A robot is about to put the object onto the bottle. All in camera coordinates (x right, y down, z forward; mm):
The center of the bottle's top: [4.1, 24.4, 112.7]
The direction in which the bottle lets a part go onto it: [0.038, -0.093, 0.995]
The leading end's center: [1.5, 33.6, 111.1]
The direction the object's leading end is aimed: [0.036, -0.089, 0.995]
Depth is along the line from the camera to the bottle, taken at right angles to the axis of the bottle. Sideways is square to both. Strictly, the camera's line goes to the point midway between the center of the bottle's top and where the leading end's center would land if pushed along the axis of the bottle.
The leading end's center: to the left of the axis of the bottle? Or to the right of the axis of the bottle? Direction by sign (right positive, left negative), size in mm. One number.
-2.2

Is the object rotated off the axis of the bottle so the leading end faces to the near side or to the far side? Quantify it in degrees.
0°

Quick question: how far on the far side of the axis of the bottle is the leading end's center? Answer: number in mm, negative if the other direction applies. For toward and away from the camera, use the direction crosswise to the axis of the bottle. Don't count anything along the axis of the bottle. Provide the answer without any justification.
9.1
